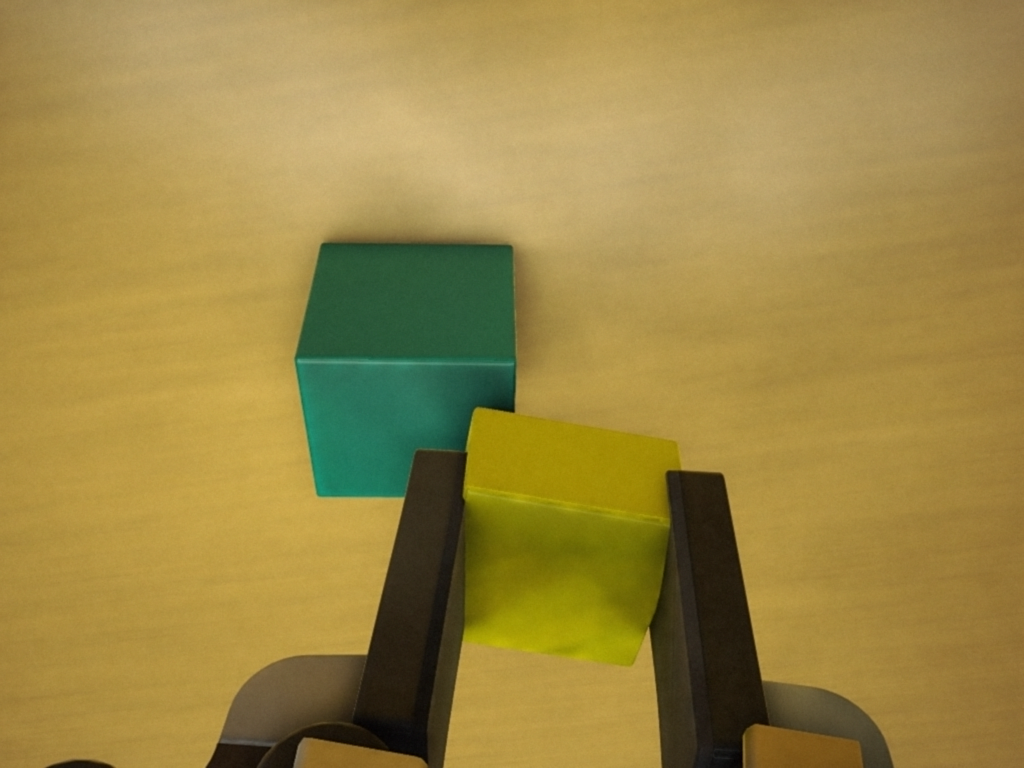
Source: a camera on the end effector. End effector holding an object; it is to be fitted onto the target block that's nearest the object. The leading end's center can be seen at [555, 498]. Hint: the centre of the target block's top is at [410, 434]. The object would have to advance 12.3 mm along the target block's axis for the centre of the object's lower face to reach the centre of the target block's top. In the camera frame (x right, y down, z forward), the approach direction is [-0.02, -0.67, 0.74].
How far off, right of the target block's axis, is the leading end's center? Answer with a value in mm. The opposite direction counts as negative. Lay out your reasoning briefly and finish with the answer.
Leading end at [555, 498], target block at [410, 434]
Gap along the axis ≈ 12.3 mm
Pushed straight on, it lands at [551, 431]
Its miss has a component of 141.4 px right
Scale that way ≈ 7.18 px/mm
Offset = 141.4 / 7.18 = 19.7 mm
=> +19.7
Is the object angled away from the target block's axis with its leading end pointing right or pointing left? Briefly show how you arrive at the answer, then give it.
Leading end at [555, 498]
10 mm back along its center line: [555, 554]
If it were straight, that would be at [559, 560]
The difference has a component of 5.0 px left
At about 8.17 px/mm, that's 5.0 / 8.17 = 0.6 mm
Its back end leans asin(0.6 / 10) = 3° that way, so its leading end points right
=> Right
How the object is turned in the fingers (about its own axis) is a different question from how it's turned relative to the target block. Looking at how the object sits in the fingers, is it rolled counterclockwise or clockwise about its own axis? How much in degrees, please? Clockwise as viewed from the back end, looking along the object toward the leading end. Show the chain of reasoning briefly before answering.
Across its leading end, its midline runs from [458, 482] to [651, 514]
Square in the fingers, that would run from [457, 493] to [654, 503]
So it's rolled about 9° clockwise
=> Clockwise, 9°
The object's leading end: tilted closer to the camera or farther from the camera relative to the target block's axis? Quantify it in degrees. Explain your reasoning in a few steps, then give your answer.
If it were straight, the object would be seen about 49° from end-on
It's seen about 43° from end-on
Its back end leans 49 - 43 = 6° closer to the camera, so its leading end points farther from the camera
=> Farther, 6°
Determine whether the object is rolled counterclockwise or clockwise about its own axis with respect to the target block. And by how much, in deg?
Clockwise, 9°
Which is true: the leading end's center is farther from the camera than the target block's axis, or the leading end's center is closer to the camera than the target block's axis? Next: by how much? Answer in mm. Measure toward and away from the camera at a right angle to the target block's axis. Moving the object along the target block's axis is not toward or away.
Closer, 0.8 mm
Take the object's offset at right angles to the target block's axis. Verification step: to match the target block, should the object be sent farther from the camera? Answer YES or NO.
YES
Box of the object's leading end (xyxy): [444, 404, 679, 581]
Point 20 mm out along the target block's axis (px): [400, 548]
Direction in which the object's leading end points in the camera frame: [0.04, -0.59, 0.81]
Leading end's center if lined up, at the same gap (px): [404, 501]
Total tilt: 7°
